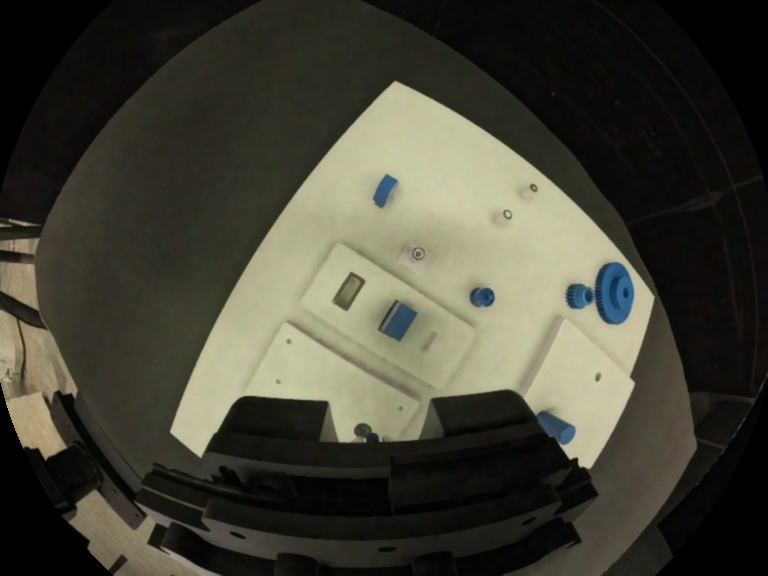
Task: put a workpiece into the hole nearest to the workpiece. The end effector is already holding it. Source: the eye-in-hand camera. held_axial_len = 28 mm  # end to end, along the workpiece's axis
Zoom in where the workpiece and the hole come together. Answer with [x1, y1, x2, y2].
[330, 370, 430, 470]
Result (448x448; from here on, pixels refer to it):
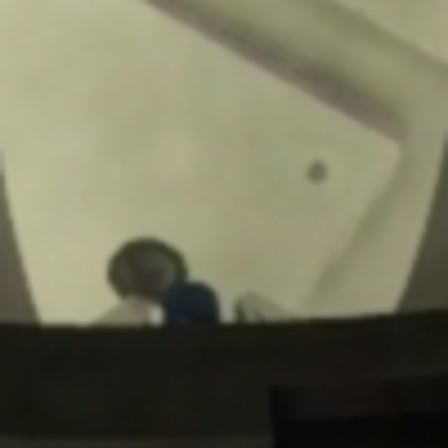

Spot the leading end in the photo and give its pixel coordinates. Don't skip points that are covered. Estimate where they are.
[190, 303]

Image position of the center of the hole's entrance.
[147, 273]

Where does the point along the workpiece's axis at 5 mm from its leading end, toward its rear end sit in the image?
[191, 319]

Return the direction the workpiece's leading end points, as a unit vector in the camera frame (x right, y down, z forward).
[-0.07, 0.08, 0.99]

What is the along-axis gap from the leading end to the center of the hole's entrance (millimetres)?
17.7

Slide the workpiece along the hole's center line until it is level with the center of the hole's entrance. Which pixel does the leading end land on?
[185, 253]

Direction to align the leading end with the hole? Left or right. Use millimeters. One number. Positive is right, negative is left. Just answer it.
-6.2

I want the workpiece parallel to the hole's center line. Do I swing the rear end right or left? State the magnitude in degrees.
Can't tell exactly from this view: somewhere between 3 degrees left and 25 degrees right. A closer look or another angle would help.

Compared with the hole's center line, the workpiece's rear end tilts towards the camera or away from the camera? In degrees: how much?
Can't tell exactly from this view: probably between 26 degrees towards and 7 degrees away. I'd look again from closer, or from another side.

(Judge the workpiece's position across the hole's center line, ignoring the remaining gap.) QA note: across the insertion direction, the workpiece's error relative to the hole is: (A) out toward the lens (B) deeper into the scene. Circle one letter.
A

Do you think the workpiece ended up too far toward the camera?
Yes
